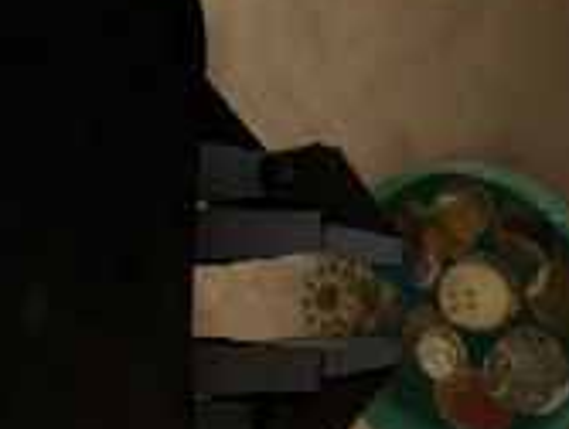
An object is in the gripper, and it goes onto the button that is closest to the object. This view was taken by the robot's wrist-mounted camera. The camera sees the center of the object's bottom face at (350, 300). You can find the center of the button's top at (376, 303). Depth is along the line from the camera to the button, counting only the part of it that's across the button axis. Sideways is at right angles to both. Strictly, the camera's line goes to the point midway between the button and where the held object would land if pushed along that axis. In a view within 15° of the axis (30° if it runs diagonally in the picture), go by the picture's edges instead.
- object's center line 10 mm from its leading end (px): (331, 300)
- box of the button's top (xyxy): [350, 274, 402, 332]
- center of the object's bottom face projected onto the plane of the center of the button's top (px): (374, 287)
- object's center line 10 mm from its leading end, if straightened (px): (332, 311)

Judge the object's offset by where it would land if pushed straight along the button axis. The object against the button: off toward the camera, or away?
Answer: toward the camera

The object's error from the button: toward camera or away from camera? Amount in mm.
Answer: Toward camera, 2 mm.

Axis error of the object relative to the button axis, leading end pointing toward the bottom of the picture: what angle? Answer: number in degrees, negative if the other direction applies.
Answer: 14
